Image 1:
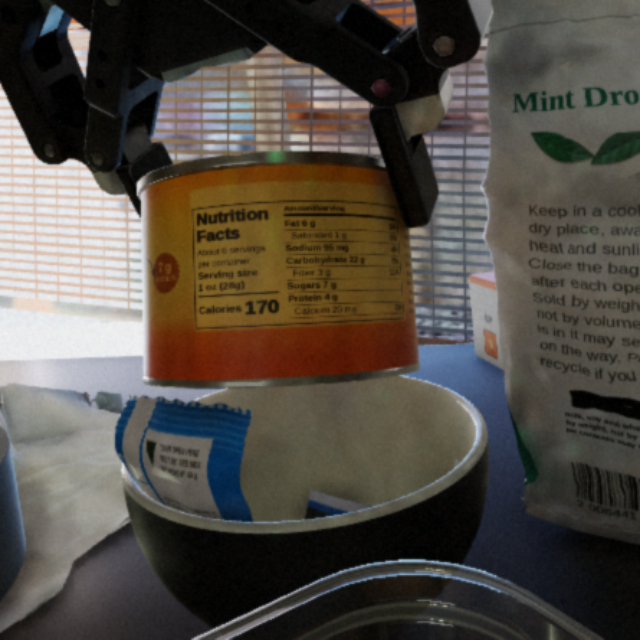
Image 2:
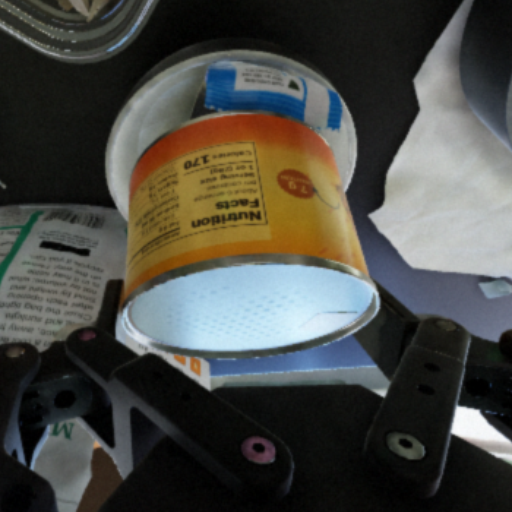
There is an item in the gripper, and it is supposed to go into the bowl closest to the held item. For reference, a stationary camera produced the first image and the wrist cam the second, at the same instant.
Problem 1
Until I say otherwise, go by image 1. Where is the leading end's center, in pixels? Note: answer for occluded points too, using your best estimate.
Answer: (282, 373)
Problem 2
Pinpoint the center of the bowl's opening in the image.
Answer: (302, 429)
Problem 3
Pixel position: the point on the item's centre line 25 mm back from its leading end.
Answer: (278, 292)
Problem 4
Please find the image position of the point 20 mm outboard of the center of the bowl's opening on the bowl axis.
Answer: (295, 369)
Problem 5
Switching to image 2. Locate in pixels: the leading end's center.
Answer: (229, 189)
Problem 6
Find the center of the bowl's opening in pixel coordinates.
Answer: (226, 178)
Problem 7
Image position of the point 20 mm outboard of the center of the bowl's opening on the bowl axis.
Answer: (229, 205)
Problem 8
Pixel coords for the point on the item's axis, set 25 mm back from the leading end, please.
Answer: (235, 239)
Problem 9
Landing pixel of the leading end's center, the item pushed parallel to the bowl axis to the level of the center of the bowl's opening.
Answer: (226, 159)
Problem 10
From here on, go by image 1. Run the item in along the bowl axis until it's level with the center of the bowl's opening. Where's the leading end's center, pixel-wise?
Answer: (290, 443)
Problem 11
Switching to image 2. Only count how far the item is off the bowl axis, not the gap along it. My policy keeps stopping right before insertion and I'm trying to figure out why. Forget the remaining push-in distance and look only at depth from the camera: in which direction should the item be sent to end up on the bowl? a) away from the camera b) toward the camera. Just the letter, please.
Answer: a
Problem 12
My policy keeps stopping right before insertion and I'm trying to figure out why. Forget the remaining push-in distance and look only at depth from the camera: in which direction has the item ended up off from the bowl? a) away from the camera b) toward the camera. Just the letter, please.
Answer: b
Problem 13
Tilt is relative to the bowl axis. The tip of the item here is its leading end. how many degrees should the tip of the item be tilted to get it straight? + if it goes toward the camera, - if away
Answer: -13.8°
